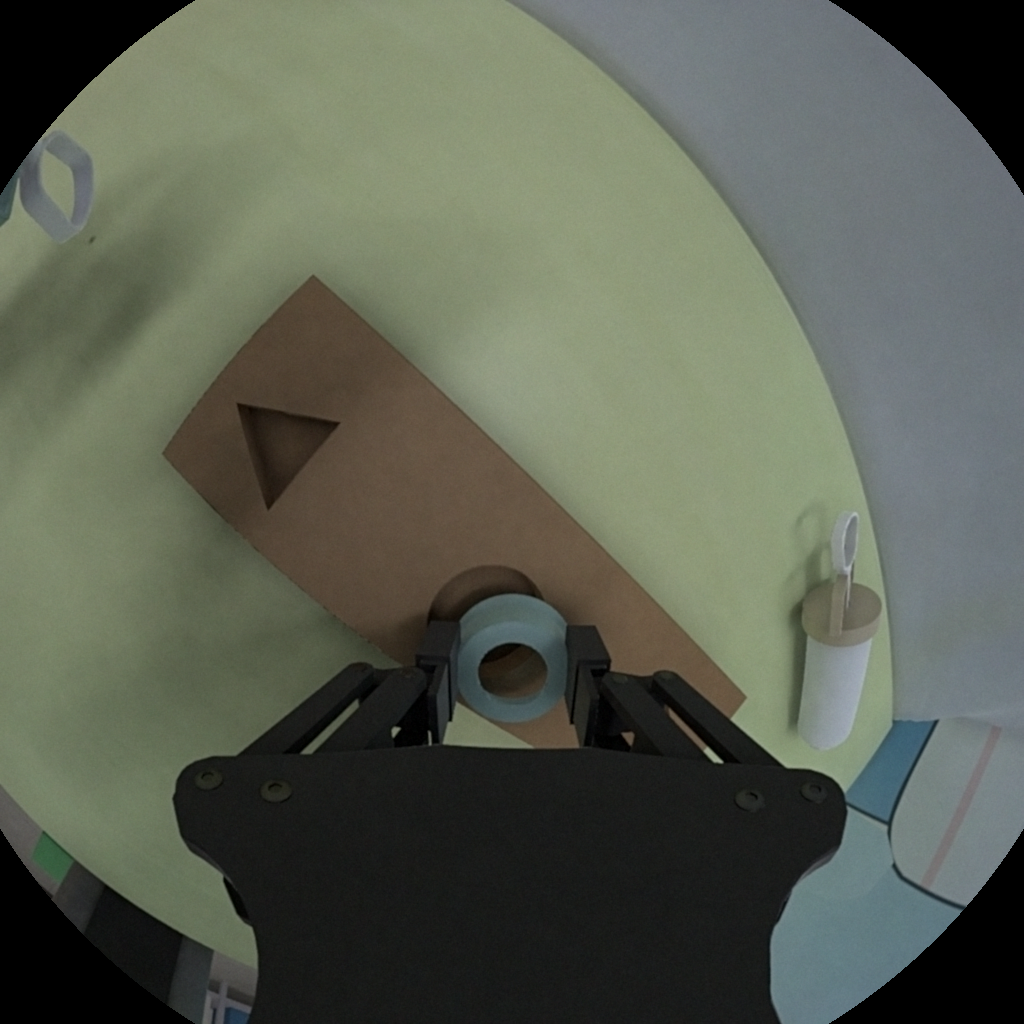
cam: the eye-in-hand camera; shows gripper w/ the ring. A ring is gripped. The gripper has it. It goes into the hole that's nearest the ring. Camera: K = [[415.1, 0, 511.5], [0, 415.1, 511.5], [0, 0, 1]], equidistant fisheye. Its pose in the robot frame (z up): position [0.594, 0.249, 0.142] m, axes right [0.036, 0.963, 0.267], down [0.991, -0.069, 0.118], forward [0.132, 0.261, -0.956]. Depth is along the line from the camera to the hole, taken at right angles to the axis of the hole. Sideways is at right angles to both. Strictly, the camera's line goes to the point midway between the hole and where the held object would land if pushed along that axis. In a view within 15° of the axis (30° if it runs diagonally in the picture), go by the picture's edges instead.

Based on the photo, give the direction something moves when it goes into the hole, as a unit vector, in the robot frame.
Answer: [0.00, 0.00, -1.00]

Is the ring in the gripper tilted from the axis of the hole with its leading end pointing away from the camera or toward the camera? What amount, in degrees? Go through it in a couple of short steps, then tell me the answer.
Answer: Leading end at (512, 652)
10 mm back along its center line: (512, 666)
If it were straight, that would be at (522, 668)
The difference has a component of 6.0 px toward the camera
At about 3.09 px/mm, that's 6.0 / 3.09 = 1.9 mm
Its rear end leans asin(1.9 / 10) = 11° that way, so its leading end points away from the camera
Answer: away, 11°

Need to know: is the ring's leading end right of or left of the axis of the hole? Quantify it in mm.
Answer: right, 1.5 mm

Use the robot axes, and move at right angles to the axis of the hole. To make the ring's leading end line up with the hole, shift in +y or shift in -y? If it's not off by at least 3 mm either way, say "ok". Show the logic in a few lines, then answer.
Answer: Move right ≈ -1.5 mm, along [-0.43, 0.90, 0.00]
Move away from the camera ≈ -8.9 mm, along [0.90, 0.43, 0.00]
y: -1.5 × 0.9 + -8.9 × 0.43 = -5.2 mm
Answer: -y

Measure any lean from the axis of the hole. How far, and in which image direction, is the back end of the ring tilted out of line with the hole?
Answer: 11° to the left

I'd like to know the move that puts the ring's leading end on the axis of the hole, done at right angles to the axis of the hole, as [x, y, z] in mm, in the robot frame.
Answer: [-7.4, -5.2, 0.0]

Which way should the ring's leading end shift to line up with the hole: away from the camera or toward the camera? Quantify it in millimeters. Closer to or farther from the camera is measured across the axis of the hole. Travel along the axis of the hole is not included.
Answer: toward, 8.9 mm

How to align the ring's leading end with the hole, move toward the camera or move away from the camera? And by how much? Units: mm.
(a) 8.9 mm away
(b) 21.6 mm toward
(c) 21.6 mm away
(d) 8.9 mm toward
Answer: d
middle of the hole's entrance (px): (488, 624)
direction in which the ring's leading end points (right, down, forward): [-0.01, -0.04, 1.00]
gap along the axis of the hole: 6.4 mm
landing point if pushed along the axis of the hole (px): (506, 643)
